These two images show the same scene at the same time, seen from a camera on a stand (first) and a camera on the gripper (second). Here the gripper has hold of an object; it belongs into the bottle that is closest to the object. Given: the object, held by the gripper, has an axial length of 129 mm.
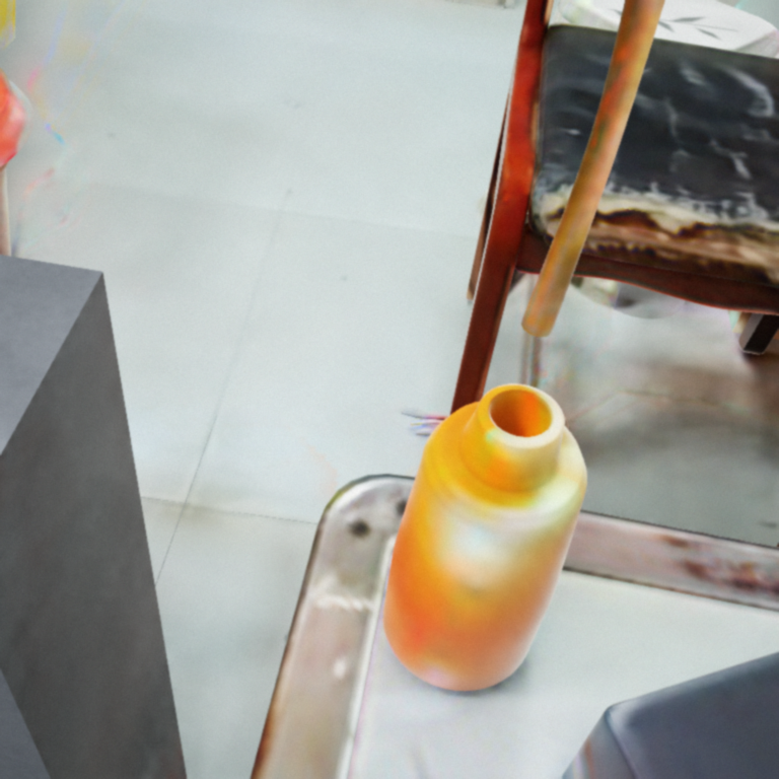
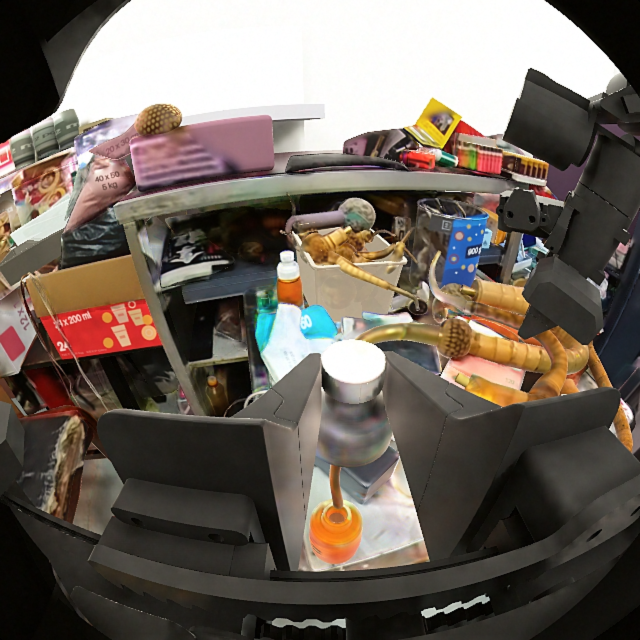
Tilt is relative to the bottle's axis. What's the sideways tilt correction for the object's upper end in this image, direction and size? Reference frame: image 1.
Left, 2°
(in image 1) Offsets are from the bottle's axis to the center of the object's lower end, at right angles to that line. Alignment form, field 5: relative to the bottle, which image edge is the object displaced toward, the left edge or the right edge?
Left edge
